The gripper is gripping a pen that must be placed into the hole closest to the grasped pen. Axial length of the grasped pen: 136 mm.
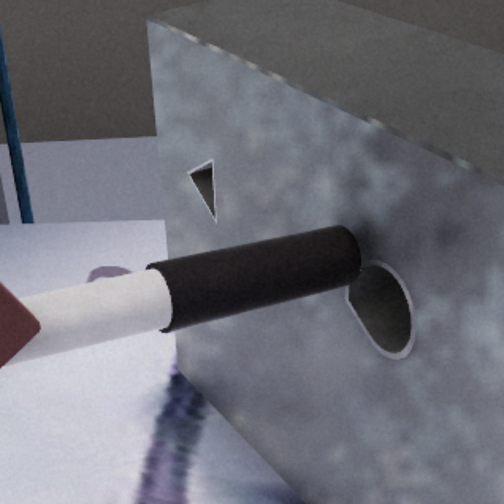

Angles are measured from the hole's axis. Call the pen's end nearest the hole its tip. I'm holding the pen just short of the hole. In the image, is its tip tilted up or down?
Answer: Down
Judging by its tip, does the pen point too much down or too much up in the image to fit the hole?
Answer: down
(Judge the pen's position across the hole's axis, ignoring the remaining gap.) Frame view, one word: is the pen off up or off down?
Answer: up
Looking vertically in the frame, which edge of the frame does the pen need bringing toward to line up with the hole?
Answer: The bottom edge
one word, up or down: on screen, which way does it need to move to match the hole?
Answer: down
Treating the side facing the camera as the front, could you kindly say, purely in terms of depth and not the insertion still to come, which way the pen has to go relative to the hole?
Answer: Toward the front
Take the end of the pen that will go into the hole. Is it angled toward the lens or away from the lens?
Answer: Away from the lens
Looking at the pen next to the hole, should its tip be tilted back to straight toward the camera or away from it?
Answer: Its tip should be tilted back toward the camera.
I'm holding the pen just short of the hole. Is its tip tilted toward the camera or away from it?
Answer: Away from the camera.
